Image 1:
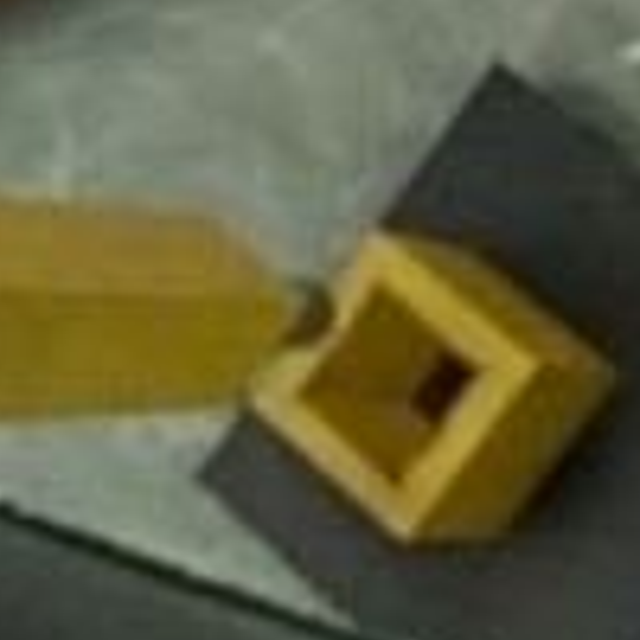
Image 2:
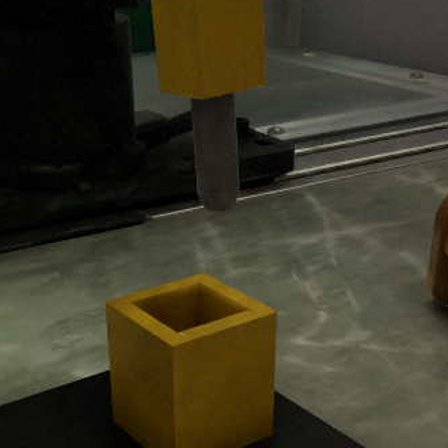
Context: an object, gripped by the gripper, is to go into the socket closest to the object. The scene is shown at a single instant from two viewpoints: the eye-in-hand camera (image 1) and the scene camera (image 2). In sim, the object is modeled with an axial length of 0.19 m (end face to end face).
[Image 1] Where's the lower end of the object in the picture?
(314, 313)
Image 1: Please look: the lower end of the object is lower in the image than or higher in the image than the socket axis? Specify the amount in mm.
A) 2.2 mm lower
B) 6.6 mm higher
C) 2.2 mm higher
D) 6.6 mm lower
B
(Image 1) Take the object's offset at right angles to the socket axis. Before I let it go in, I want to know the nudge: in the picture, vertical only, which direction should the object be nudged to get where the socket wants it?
Down
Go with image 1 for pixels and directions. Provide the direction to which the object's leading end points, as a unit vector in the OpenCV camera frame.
[0.49, 0.14, 0.86]
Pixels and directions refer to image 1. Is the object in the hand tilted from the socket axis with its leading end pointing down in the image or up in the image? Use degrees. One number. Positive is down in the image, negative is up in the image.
-4
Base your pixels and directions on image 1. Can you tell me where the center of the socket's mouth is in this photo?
(390, 383)
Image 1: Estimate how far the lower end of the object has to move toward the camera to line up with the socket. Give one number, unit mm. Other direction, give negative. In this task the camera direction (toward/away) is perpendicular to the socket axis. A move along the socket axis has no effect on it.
+0.4
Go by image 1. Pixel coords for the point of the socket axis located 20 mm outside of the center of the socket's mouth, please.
(316, 376)
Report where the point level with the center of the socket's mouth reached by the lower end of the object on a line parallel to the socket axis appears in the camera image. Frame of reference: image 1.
(394, 326)
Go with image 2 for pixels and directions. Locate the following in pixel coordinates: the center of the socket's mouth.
(189, 305)
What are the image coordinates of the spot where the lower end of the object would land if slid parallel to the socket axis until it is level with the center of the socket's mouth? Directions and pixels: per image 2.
(219, 310)
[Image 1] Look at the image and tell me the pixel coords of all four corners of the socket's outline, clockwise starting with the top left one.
(380, 282), (486, 370), (399, 486), (297, 396)
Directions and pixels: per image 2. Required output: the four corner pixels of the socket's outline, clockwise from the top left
(133, 302), (199, 283), (246, 309), (178, 331)
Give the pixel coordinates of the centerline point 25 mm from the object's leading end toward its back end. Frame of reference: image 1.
(205, 312)
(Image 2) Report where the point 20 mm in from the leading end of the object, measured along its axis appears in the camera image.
(212, 100)
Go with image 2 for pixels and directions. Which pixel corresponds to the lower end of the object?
(219, 207)
